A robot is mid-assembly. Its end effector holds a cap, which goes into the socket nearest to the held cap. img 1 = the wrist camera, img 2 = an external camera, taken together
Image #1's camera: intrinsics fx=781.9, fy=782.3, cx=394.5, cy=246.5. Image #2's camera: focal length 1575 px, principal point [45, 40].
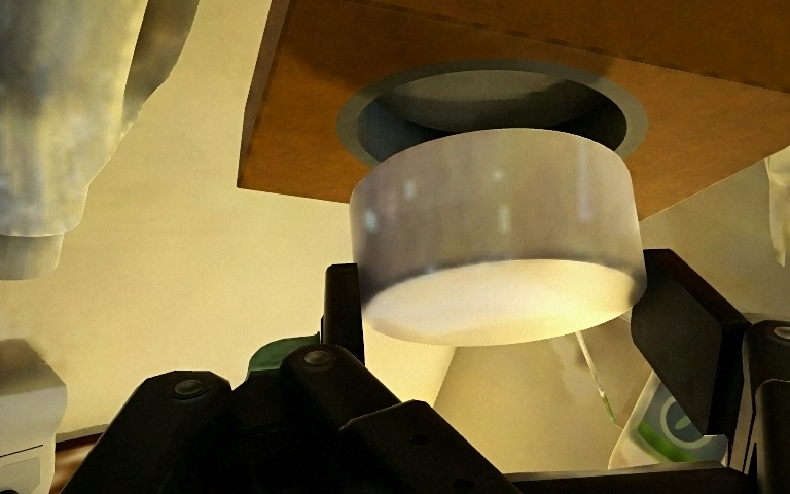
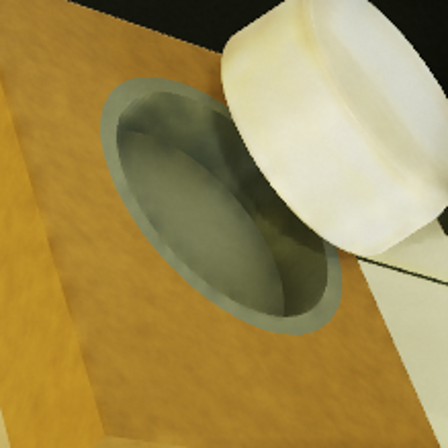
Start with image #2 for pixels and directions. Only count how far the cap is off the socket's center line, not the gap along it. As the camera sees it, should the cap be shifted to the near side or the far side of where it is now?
the near side

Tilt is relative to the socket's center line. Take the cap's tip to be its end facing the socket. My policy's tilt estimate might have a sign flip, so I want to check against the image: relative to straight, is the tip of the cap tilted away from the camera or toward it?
The tip is tilted toward the camera.

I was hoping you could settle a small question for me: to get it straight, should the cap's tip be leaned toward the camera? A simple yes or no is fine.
No
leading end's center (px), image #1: [486, 196]
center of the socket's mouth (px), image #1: [488, 137]
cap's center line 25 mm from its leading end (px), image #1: [498, 303]
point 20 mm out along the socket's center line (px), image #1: [487, 214]
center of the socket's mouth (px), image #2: [224, 199]
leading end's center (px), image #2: [304, 144]
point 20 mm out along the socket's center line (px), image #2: [280, 149]
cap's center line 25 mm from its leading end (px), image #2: [388, 88]
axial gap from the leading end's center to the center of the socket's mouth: 19.9 mm
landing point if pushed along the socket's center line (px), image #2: [250, 192]
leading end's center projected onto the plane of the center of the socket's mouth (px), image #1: [487, 115]

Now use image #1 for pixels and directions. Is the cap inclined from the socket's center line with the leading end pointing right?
no
